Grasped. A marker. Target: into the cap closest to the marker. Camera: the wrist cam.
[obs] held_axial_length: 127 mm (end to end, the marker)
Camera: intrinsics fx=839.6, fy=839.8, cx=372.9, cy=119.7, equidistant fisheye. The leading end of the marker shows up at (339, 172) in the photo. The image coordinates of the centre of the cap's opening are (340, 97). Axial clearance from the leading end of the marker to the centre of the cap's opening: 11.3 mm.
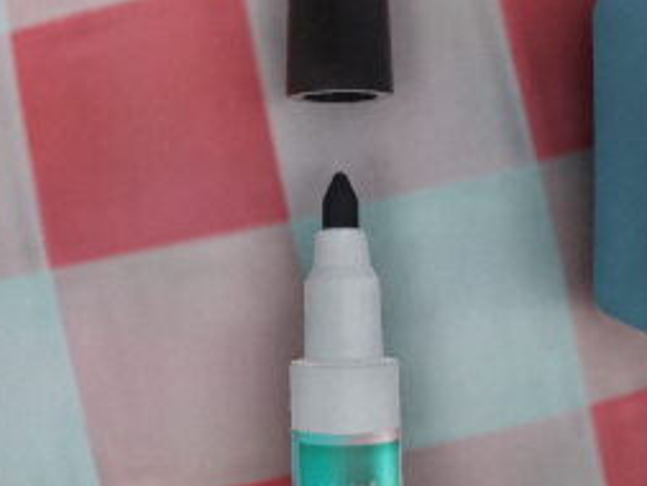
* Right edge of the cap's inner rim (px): (377, 96)
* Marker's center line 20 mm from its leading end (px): (342, 315)
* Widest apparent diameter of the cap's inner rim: 74 px
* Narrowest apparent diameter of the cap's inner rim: 9 px
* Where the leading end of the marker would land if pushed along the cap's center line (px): (338, 93)
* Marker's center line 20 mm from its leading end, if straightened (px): (343, 314)

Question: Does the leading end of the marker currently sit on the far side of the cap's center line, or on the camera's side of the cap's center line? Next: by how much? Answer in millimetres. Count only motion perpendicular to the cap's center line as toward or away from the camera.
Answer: Unclear from this view: somewhere between 12.0 mm to the camera's side and 1.0 mm to the far side. I'd look again from closer, or from another side.

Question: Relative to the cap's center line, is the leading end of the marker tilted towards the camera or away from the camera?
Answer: Away
